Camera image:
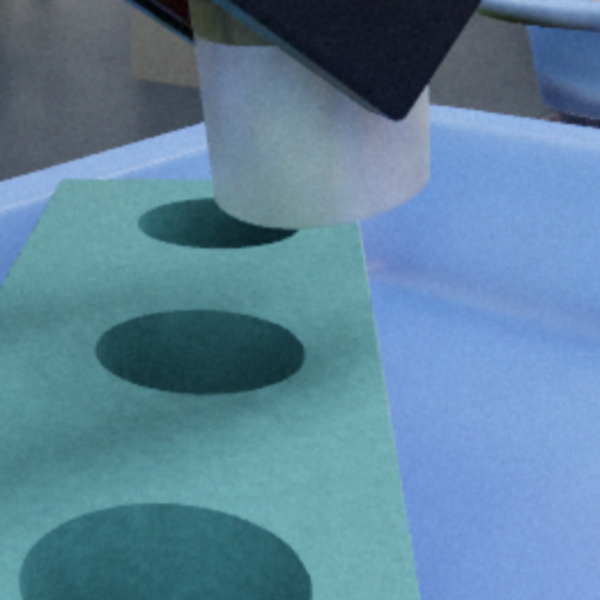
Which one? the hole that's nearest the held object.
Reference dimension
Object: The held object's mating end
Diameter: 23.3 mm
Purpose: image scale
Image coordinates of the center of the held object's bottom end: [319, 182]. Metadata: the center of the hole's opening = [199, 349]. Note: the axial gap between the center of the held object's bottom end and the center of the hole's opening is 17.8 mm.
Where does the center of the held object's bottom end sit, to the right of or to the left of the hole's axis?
Right

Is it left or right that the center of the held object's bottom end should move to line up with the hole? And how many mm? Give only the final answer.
Left, 12 mm

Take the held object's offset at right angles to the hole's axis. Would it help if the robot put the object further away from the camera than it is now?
No

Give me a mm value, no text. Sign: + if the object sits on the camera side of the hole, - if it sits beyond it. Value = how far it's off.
-7

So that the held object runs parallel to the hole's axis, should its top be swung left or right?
Right

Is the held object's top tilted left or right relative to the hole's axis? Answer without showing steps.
Left

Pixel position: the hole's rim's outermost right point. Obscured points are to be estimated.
[307, 353]

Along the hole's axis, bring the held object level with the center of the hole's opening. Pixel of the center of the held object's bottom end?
[309, 328]

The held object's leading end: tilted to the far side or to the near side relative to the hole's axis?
Far side

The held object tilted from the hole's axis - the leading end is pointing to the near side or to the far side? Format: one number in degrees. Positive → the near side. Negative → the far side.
-8

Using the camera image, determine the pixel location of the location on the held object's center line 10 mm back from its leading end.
[313, 97]

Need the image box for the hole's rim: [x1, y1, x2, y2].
[95, 310, 304, 394]
